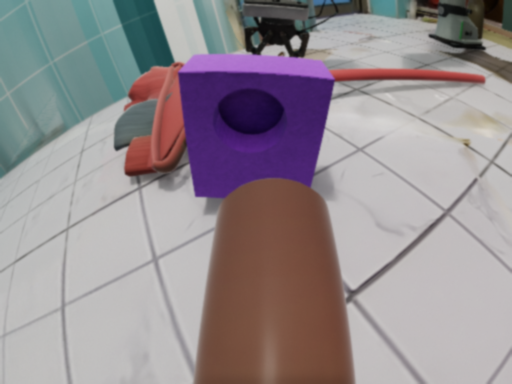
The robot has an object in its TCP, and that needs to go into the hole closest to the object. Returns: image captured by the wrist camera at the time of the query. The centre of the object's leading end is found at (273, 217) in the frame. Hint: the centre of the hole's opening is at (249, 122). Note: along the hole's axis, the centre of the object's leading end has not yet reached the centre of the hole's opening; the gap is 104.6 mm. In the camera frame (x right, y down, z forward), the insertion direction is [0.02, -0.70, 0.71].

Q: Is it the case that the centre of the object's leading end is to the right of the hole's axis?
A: Yes

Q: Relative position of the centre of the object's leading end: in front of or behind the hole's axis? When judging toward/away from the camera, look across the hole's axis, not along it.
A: Behind

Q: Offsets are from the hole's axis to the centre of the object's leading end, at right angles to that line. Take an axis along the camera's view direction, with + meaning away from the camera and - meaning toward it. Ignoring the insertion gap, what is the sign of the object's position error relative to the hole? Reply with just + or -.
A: +

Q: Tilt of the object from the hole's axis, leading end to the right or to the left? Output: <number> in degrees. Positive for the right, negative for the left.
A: 0.3
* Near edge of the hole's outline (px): (249, 88)
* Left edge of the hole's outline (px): (212, 122)
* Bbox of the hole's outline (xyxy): [213, 88, 286, 152]
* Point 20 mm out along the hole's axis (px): (248, 134)
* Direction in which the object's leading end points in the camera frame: [0.03, -0.69, 0.72]
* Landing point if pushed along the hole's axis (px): (269, 125)
